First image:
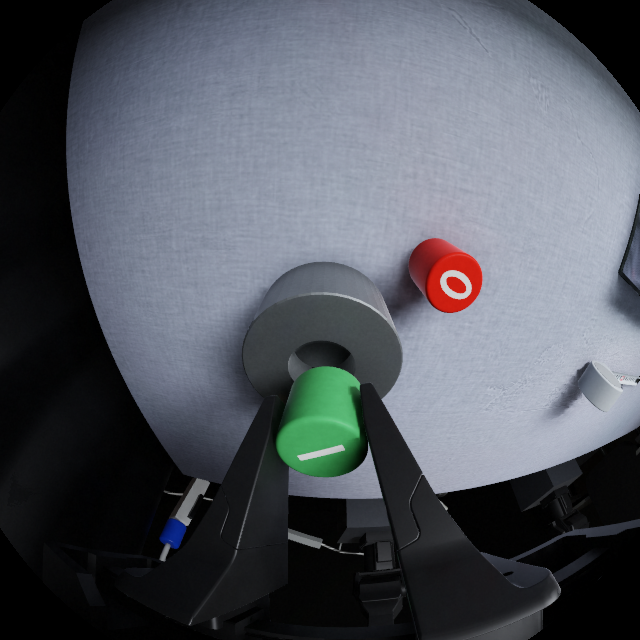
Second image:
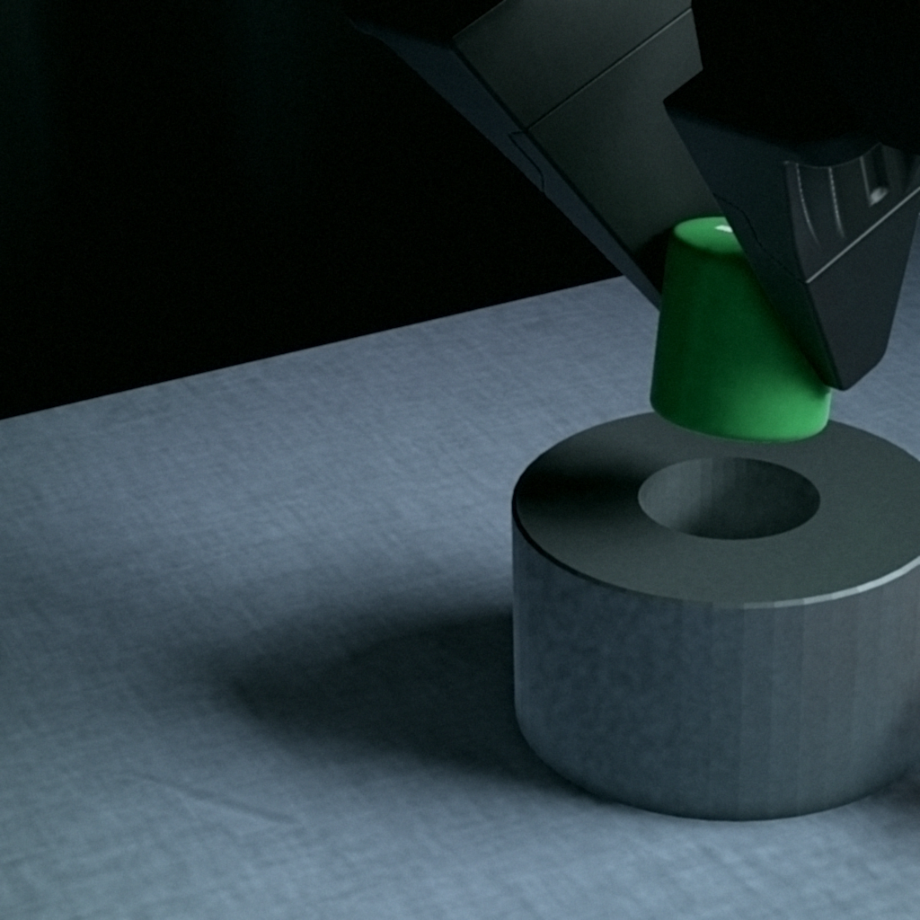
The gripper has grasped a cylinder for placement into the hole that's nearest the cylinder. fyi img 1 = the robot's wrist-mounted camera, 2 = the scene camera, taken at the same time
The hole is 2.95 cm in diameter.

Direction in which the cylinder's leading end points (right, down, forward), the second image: [-0.08, 0.94, 0.32]
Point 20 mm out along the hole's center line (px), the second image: (731, 385)
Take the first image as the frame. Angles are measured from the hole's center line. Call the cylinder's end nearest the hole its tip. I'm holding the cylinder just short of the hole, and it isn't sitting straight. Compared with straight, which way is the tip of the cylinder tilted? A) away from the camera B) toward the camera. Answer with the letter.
A
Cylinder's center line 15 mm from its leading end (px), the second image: (748, 325)
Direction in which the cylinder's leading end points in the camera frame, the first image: [0.09, -0.35, 0.93]
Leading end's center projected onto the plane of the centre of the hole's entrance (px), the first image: (327, 369)
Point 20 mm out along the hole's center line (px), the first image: (320, 402)
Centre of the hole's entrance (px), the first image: (321, 368)
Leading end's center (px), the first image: (327, 396)
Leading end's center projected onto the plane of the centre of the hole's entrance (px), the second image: (735, 504)
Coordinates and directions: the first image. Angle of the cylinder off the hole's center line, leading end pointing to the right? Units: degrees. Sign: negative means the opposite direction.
3
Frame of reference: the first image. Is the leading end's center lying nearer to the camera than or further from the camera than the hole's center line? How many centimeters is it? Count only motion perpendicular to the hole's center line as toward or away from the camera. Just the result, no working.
Further, 0.06 cm
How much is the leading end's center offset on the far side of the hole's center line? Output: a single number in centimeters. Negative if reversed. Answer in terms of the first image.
0.06
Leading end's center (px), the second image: (737, 415)
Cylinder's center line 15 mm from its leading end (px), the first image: (324, 422)
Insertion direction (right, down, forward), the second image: [0.03, 0.90, 0.44]
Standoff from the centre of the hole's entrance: 1.59 cm
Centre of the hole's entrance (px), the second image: (729, 497)
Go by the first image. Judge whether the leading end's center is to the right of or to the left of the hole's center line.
Right
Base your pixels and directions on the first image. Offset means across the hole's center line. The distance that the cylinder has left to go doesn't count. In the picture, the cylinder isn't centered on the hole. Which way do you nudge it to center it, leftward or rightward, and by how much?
Leftward, 2.6 mm
